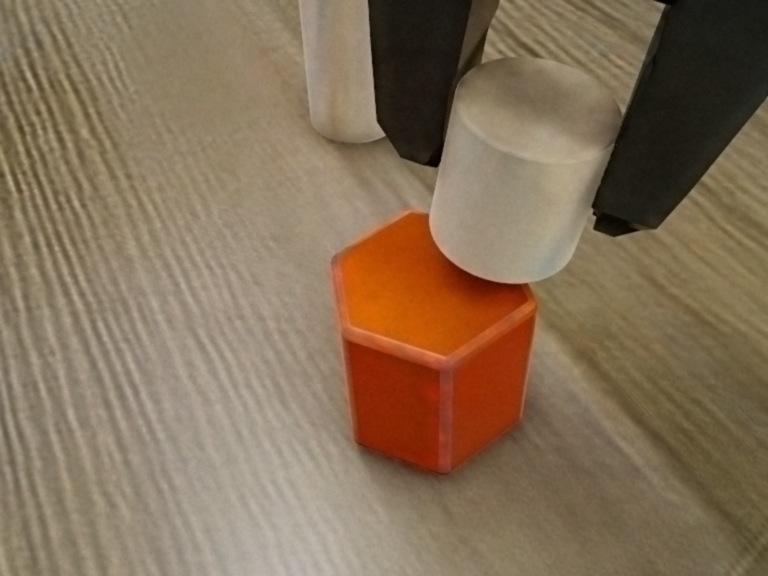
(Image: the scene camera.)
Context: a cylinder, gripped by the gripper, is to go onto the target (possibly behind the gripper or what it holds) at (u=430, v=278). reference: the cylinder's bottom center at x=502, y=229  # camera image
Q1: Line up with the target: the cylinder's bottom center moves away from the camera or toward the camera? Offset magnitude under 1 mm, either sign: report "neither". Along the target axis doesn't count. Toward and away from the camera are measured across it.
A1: toward

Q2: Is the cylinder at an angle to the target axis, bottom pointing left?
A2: yes

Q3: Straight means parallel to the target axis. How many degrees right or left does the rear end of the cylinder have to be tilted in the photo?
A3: 8° left.

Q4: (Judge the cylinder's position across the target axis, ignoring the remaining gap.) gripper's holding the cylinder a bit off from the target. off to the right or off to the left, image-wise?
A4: to the right

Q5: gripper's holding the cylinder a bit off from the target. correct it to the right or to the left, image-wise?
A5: to the left
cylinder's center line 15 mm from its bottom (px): x=518, y=171
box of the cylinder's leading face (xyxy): [429, 179, 575, 285]
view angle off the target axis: 42°
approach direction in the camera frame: [0.04, 0.67, 0.74]
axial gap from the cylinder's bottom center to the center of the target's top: 7 mm
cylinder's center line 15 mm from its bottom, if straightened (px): x=507, y=170
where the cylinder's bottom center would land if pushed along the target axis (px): x=499, y=253
